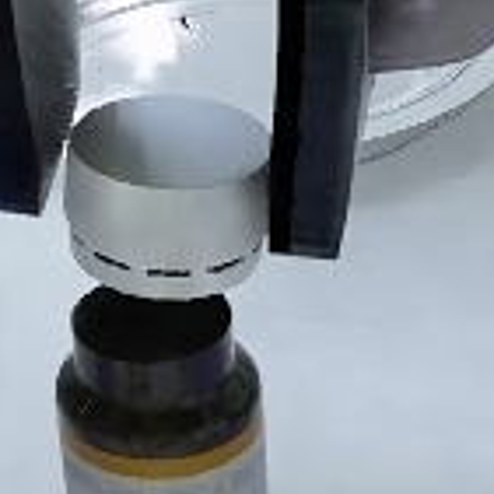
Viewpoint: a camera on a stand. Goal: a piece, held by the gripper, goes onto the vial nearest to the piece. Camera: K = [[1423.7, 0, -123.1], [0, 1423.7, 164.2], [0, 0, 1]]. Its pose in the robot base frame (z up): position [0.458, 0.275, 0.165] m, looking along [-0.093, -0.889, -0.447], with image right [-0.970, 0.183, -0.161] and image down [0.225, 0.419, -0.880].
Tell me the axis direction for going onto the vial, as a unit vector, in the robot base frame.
[0.00, 0.00, -1.00]
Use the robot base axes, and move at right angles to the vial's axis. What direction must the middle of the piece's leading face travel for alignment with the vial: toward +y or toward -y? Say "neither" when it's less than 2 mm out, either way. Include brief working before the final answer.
Move to the right ≈ -2.3 mm, along [-0.95, 0.31, 0.00]
Move further from the camera ≈ 2.8 mm, along [-0.31, -0.95, 0.00]
y: -2.3 × 0.31 + 2.8 × -0.95 = -3.4 mm
Answer: -y
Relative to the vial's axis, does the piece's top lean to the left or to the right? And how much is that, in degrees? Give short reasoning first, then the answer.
Leading end at [164, 246]
10 mm back along its center line: [168, 166]
If it were straight, that would be at [158, 165]
The difference has a component of 10.4 px to the right
At about 9.63 px/mm, that's 10.4 / 9.63 = 1.1 mm
Its top leans asin(1.1 / 10) = 6° that way, so its leading end points to the left
Answer: 6 degrees right
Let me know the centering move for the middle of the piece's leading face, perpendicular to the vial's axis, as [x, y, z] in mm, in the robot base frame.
[1.3, -3.3, 0.0]
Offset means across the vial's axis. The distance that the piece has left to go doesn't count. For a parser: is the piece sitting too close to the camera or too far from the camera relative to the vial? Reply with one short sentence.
It is too close to the camera.
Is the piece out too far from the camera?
No
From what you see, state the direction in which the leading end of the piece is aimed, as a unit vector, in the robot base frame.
[0.09, -0.06, -0.99]
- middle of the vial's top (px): [150, 315]
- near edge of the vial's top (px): [153, 362]
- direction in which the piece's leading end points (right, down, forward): [0.06, 0.87, 0.49]
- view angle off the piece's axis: 57 degrees
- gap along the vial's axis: 10.8 mm
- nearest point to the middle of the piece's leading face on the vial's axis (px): [142, 234]
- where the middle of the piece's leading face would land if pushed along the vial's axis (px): [171, 327]
